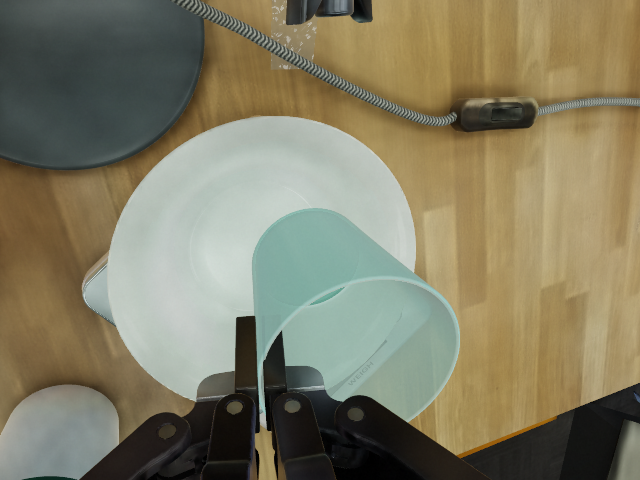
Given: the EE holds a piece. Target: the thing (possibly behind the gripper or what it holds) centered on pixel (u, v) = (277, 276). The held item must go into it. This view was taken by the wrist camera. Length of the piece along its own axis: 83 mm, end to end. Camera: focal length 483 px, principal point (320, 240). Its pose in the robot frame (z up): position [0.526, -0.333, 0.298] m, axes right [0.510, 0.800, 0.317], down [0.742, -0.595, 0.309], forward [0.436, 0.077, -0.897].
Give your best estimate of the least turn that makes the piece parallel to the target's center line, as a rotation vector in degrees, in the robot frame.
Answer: [-7, -5, 0]

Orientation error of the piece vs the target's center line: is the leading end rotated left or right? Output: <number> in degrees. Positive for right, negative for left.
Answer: 3

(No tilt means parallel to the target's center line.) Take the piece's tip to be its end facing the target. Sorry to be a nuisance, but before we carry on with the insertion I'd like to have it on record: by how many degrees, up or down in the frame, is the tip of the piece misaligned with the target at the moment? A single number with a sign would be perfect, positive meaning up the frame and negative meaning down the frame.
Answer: +8°

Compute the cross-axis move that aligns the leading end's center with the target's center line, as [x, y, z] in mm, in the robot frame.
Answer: [-0.2, -17.9, 0.0]

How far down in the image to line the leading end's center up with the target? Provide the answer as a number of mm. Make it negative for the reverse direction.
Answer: 9.4

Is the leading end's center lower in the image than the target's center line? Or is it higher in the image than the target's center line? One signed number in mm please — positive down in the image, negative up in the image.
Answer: -9.4
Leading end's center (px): (308, 259)
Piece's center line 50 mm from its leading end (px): (337, 316)
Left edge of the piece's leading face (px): (251, 264)
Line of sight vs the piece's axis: 32 degrees
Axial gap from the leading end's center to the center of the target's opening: 4.5 mm
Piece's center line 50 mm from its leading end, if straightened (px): (343, 301)
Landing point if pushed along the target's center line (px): (305, 256)
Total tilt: 8 degrees
